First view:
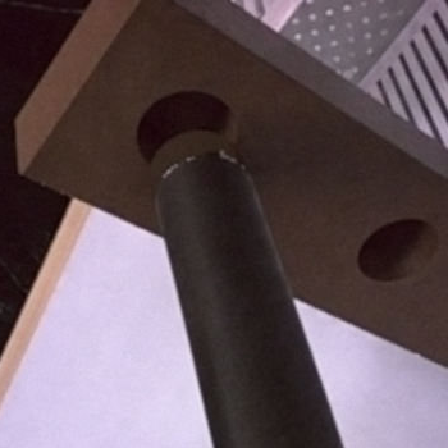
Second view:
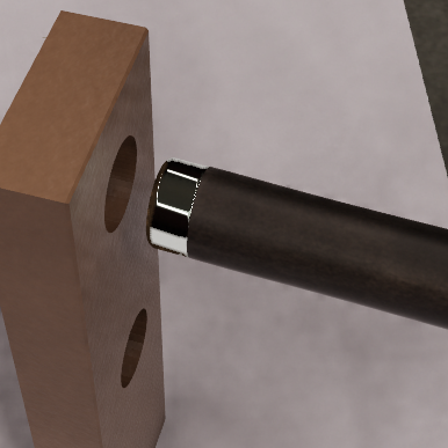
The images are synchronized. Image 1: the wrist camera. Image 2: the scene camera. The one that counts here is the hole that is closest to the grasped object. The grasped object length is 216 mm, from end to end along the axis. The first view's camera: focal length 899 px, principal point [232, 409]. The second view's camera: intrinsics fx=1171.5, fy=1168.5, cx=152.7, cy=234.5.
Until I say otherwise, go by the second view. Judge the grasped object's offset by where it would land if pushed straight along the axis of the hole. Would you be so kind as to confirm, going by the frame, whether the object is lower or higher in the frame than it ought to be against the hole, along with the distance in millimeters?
Lower, 1.7 mm

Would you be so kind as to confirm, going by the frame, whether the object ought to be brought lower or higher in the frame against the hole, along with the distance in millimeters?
Higher, 1.7 mm
